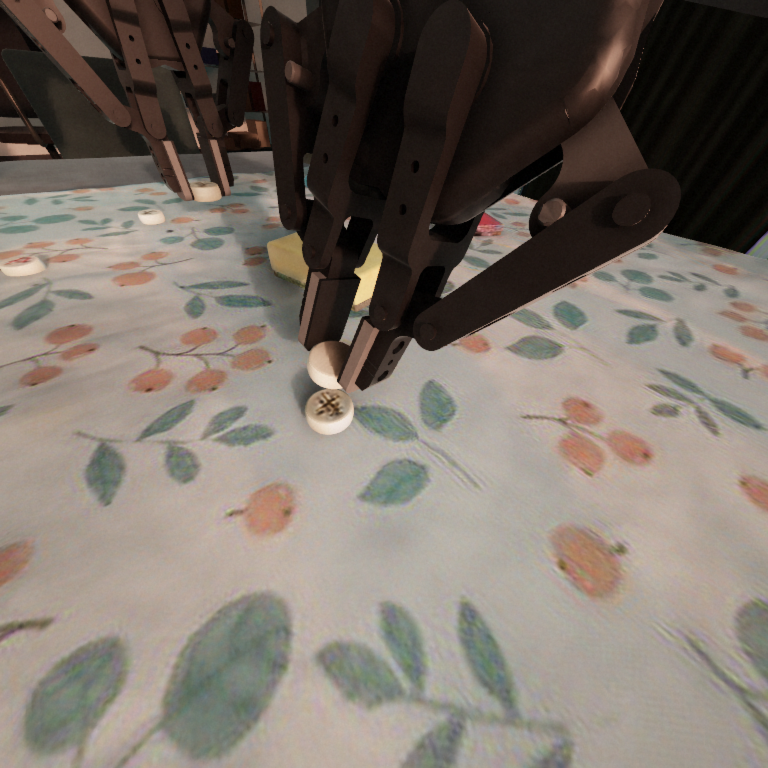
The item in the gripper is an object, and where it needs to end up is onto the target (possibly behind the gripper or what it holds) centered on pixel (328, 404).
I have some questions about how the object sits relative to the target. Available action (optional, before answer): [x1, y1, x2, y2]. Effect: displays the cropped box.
[280, 340, 390, 450]
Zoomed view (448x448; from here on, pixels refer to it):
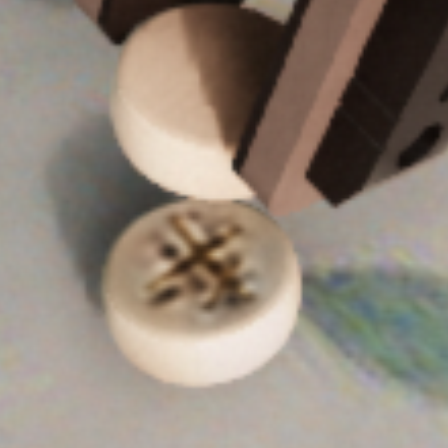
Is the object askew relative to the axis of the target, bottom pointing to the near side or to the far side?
far side
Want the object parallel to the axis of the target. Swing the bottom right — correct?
yes
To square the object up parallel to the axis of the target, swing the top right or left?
left
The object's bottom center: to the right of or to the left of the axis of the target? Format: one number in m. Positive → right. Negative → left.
0.0038
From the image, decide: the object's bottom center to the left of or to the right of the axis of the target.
right
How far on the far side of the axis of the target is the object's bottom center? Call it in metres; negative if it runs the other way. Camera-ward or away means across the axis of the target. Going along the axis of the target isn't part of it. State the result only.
0.0099
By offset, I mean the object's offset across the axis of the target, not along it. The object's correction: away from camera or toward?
Toward the camera.
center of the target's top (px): (198, 262)
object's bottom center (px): (214, 126)
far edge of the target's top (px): (191, 192)
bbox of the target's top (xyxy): [100, 192, 294, 340]
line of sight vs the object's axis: 41°
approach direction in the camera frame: [-0.06, 0.69, 0.72]
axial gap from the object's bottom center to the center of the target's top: 0.0135 m
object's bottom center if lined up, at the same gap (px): (188, 188)
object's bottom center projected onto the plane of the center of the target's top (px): (222, 200)
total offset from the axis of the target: 0.0106 m
